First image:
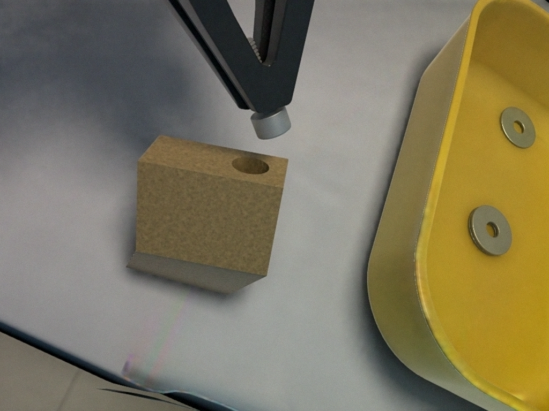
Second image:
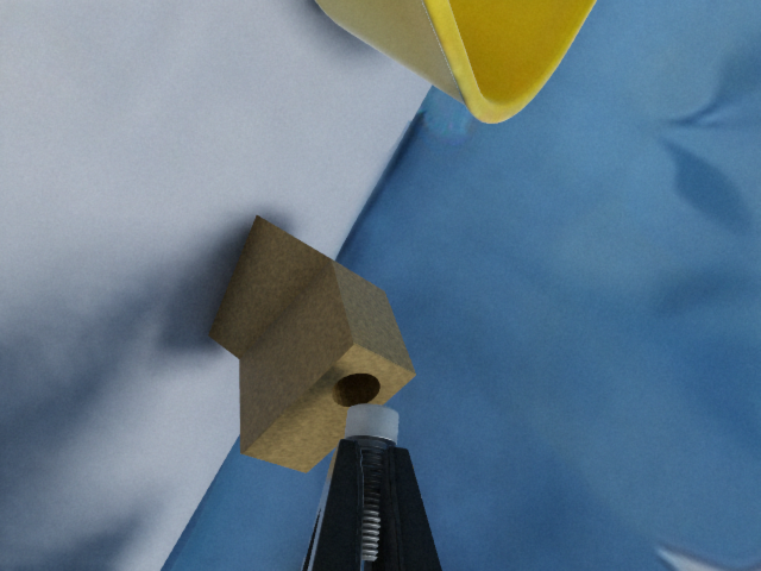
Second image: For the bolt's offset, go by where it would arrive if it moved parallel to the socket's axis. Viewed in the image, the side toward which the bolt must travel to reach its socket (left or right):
Left
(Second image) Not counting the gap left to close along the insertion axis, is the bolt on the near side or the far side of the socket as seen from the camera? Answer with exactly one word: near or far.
near
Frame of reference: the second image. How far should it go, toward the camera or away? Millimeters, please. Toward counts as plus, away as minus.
-6.5 mm
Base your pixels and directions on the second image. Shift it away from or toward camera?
Away
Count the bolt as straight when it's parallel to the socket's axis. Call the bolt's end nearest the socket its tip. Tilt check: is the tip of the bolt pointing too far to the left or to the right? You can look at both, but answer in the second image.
right
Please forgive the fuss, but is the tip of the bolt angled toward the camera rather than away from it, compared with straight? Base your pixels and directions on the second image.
Yes
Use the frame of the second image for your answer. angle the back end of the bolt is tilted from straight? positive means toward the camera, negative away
-20°
